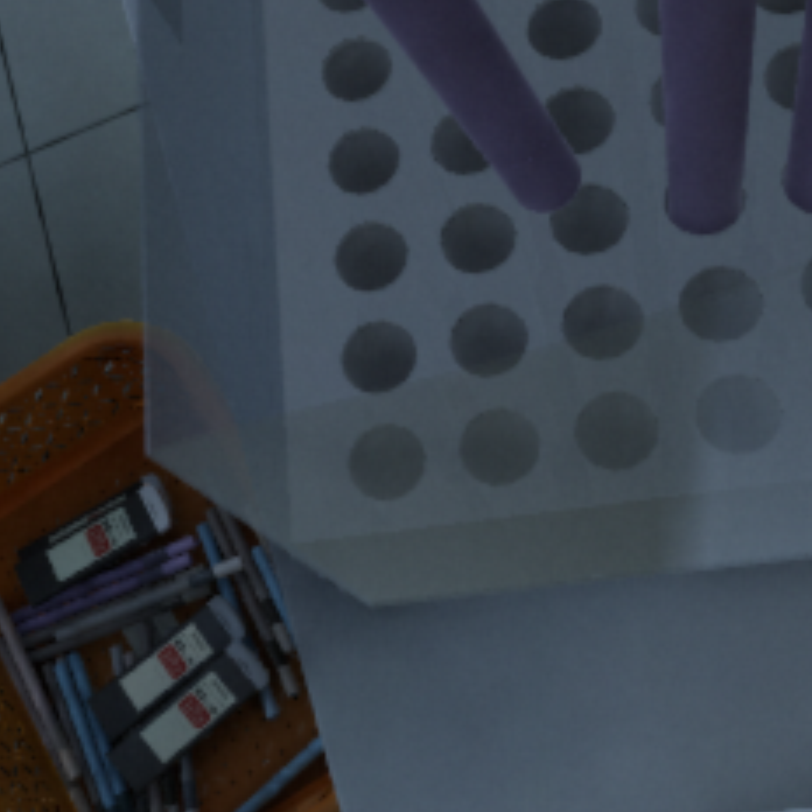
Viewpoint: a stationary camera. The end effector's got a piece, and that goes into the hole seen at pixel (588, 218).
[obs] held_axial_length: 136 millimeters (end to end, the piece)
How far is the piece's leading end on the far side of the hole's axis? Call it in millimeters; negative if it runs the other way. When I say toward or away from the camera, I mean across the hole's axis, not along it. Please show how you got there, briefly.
Lower end at (550, 184), hole at (588, 218)
Gap along the axis ≈ 3.3 mm
Pushed straight in, it lands at (553, 197)
Its miss has a component of 28.1 px farther from the camera
Scale that way ≈ 7.36 px/mm
Offset = 28.1 / 7.36 = 3.8 mm
Answer: 3.8

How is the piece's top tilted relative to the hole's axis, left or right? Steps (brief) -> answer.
Lower end at (550, 184)
30 mm back along its center line: (459, 52)
If it were straight, that would be at (518, 44)
The difference has a component of 60.2 px left
At about 10.12 px/mm, that's 60.2 / 10.12 = 5.9 mm
Its top leans asin(5.9 / 30) = 11° that way, so its lower end points right
Answer: Left

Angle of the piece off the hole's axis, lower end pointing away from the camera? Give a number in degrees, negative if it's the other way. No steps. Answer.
-2

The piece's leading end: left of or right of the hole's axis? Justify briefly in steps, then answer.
Lower end at (550, 184), hole at (588, 218)
Gap along the axis ≈ 3.3 mm
Pushed straight in, it lands at (553, 197)
Its miss has a component of 30.7 px left
Scale that way ≈ 8.31 px/mm
Offset = 30.7 / 8.31 = 3.7 mm
Answer: Left
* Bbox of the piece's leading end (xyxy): [517, 152, 584, 217]
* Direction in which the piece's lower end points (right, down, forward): [0.44, 0.25, 0.86]
